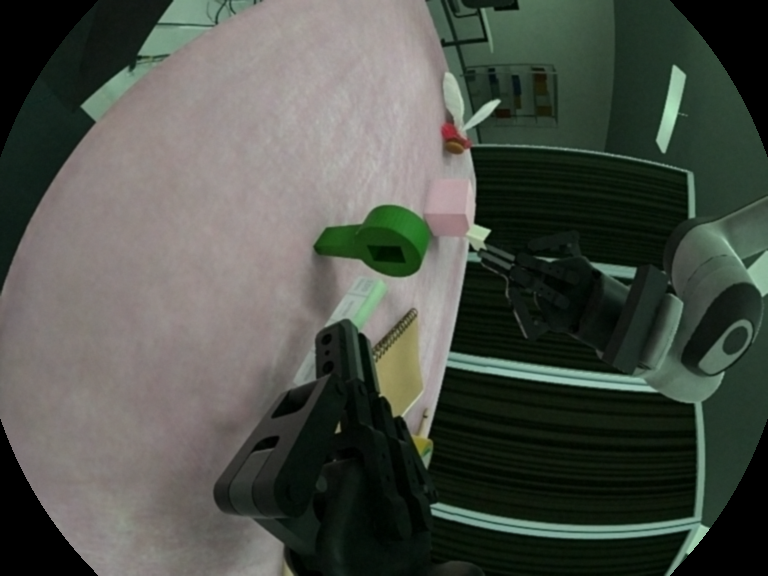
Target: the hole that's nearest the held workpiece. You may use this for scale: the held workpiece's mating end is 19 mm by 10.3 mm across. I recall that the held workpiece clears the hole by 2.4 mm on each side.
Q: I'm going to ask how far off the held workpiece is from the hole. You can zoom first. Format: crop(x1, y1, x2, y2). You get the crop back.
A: crop(340, 230, 450, 340)
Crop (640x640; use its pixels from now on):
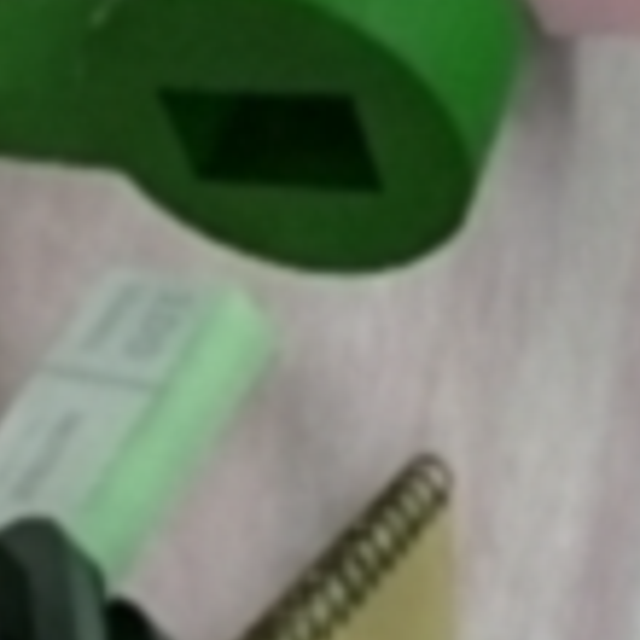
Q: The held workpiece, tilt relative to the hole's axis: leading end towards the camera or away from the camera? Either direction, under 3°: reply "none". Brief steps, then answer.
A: If it were straight, the held workpiece would be seen about 58° from end-on
It's seen about 68° from end-on
Its tail end leans 68 - 58 = 10° away from the camera, so its leading end points towards the camera
So: Towards
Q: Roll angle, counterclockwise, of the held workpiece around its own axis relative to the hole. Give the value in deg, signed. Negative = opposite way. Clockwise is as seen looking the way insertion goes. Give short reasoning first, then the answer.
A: Across its leading end, its midline runs from (168, 273) to (218, 330)
Matched to the hole, that would run from (177, 274) to (209, 328)
So it's rolled about 15° counterclockwise
So: 15
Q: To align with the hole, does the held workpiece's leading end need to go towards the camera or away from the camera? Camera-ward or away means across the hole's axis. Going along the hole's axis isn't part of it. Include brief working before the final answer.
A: Leading end at (193, 302), hole at (270, 141)
Gap along the axis ≈ 21.3 mm
Pushed straight in, it lands at (262, 157)
Its miss has a component of 17.9 px away from the camera
Scale that way ≈ 5.45 px/mm
Offset = 17.9 / 5.45 = 3.3 mm
So: Towards
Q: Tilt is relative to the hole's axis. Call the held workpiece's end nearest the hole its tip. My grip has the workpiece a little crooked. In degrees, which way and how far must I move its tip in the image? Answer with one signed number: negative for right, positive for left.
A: 7°
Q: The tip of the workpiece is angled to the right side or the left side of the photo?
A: It is angled to the right side.
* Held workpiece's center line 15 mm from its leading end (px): (121, 416)
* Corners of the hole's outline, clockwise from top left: (154, 88), (351, 96), (385, 194), (197, 181)
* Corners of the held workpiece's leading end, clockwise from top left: (109, 267), (232, 279), (282, 339), (159, 323)
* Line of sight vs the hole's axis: 52°
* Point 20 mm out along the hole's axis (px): (204, 277)
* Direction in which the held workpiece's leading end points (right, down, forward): [0.48, -0.79, 0.38]
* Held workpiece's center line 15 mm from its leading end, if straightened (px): (139, 416)
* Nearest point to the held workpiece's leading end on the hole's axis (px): (200, 287)
